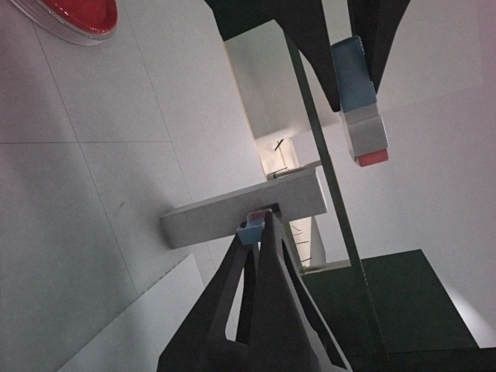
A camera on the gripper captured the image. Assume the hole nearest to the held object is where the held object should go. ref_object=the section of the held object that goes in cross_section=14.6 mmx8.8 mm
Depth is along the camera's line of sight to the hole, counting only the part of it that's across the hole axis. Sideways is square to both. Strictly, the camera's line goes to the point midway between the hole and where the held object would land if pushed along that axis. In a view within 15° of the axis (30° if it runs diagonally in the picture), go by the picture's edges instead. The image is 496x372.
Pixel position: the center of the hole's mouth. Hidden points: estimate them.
(268, 212)
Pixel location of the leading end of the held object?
(262, 217)
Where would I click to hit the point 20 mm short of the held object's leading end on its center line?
(253, 233)
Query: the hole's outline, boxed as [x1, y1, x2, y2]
[254, 202, 282, 222]
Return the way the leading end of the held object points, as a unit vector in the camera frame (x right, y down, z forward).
[0.28, -0.30, 0.91]
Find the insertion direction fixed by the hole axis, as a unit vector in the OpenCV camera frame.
[0.24, -0.21, 0.95]
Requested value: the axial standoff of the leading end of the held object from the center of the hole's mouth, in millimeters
11.4 mm
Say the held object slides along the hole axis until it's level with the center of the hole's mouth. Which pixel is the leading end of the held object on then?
(265, 211)
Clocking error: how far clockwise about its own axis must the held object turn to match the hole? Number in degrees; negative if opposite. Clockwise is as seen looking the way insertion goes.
0
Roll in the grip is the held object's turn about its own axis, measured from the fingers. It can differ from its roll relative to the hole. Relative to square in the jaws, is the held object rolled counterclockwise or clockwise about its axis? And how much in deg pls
Clockwise, 1°
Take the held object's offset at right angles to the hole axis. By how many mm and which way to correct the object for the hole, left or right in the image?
1.7 mm right
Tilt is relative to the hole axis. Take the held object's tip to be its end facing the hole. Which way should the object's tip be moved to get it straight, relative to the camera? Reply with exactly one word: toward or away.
away
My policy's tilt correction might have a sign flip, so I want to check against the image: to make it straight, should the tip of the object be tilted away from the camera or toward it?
The tip should be tilted away from the camera.
